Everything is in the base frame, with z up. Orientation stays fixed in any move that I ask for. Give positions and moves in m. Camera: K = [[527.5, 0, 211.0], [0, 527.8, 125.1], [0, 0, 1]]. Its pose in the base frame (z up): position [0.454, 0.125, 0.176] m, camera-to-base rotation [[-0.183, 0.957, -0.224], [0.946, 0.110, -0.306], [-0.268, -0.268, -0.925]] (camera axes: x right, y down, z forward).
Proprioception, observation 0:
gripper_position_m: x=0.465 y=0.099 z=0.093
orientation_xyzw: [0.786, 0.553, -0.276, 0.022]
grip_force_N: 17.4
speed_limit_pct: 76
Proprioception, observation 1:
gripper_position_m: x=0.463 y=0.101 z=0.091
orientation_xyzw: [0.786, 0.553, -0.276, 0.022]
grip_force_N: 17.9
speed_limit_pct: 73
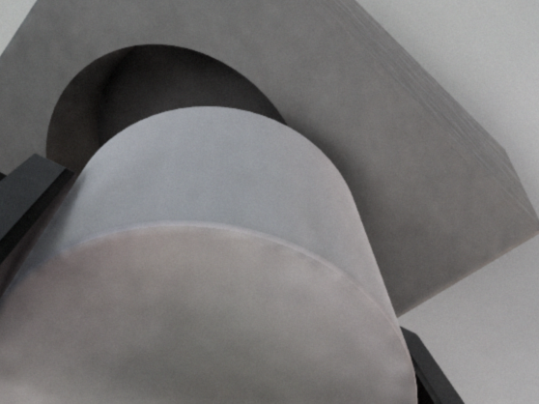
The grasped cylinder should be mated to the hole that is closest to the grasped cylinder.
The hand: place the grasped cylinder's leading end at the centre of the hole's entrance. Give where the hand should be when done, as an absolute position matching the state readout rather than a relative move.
x=0.454 y=0.088 z=0.085
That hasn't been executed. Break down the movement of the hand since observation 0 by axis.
x=-0.002 y=0.002 z=-0.002
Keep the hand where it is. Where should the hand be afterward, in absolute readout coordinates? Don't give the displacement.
x=0.463 y=0.101 z=0.091
